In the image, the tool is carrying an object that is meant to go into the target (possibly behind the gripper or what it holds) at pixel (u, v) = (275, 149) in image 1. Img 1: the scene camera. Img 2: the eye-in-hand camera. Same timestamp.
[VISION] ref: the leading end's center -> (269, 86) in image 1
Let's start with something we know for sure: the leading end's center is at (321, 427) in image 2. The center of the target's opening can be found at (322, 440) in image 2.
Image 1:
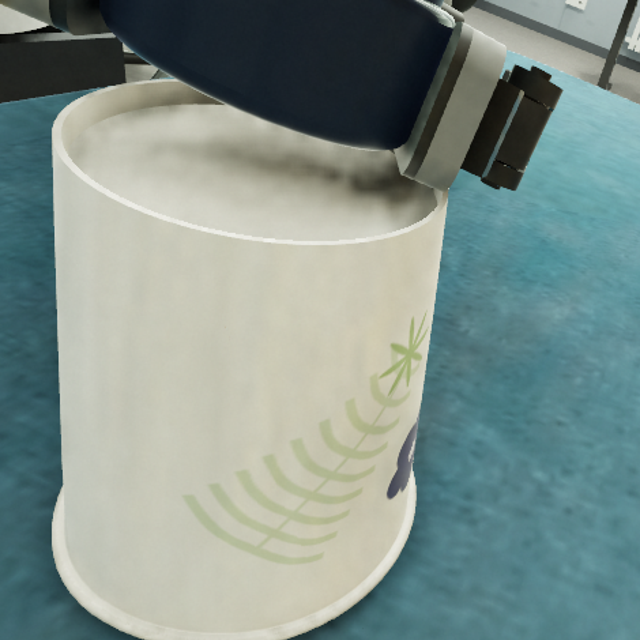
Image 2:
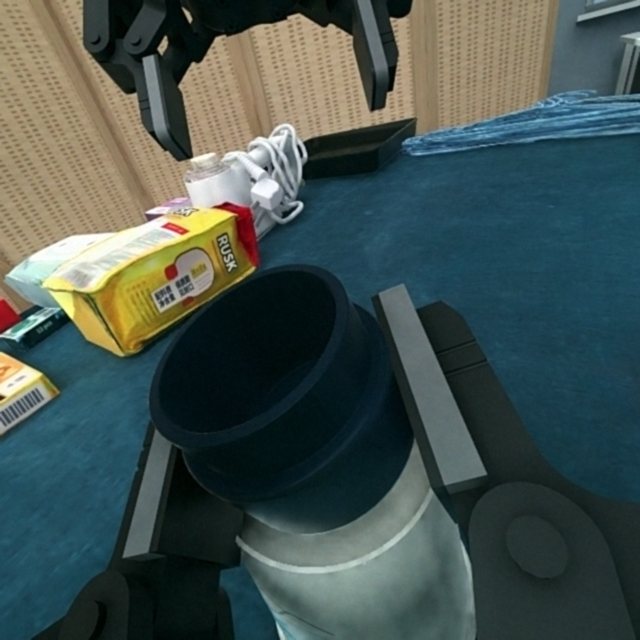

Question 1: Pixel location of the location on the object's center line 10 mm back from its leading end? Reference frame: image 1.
(290, 17)
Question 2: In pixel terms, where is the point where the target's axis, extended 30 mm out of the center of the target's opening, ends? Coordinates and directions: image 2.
(288, 345)
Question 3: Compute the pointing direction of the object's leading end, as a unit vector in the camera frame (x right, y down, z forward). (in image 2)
[0.41, 0.66, 0.63]
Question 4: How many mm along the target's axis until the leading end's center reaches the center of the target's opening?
8.2 mm
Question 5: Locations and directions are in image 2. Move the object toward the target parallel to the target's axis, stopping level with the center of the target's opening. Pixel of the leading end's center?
(329, 449)
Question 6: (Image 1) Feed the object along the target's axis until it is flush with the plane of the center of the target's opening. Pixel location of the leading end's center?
(267, 140)
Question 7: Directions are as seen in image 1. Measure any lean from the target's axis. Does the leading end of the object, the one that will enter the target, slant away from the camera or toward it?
toward
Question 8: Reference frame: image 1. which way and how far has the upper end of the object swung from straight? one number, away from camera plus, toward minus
+6.1°
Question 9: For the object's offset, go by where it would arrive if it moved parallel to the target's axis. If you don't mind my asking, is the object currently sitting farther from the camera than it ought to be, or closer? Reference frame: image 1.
farther
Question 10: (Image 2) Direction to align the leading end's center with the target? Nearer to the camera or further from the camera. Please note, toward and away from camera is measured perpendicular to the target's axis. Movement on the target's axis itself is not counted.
further
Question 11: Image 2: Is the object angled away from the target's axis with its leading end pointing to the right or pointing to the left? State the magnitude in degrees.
13.4 degrees right
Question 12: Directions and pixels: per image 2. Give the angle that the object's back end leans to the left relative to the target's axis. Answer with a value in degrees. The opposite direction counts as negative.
13.4
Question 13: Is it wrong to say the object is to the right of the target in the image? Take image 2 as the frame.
No
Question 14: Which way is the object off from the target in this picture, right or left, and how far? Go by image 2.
Right, 0.9 mm
